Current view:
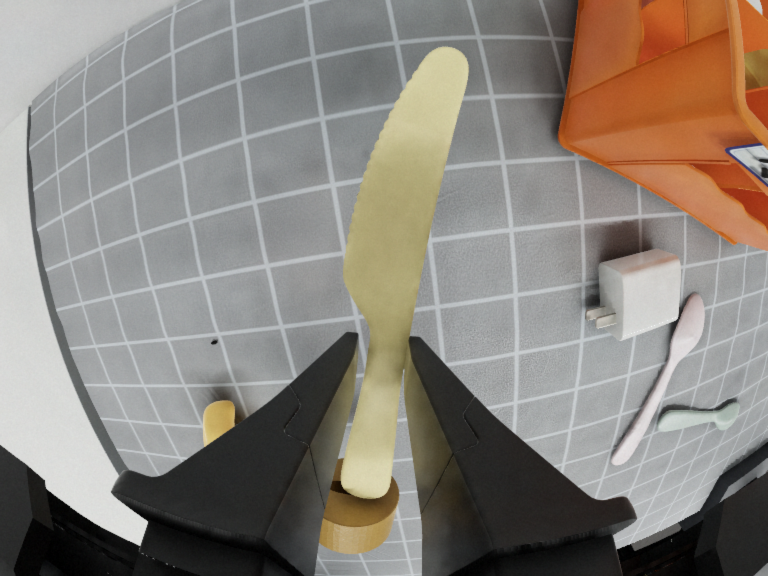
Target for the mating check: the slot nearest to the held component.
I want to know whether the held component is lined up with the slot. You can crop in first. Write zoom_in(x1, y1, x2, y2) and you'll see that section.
zoom_in(240, 316, 500, 576)
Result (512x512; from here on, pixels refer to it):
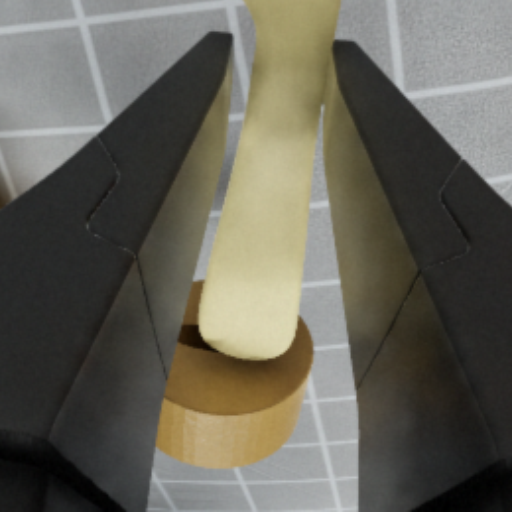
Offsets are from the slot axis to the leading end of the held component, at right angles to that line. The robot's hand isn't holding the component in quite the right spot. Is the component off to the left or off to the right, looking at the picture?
It's off to the right.
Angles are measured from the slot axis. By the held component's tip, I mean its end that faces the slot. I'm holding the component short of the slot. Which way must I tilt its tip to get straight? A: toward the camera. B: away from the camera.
A
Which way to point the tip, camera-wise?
Toward the camera.
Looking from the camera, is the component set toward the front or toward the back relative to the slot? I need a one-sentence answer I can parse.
It is set toward the front.
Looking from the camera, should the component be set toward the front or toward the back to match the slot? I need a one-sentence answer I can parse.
It should be set toward the back.
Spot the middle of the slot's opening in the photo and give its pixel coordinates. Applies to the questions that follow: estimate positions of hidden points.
(221, 340)
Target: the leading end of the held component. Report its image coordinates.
(242, 354)
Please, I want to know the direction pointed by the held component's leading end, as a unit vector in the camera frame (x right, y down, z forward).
[-0.12, 0.91, 0.40]
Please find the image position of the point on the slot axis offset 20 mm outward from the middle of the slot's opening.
(227, 287)
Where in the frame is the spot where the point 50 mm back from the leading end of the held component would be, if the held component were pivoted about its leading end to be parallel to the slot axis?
(263, 199)
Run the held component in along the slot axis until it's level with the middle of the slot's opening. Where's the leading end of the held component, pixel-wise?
(241, 361)
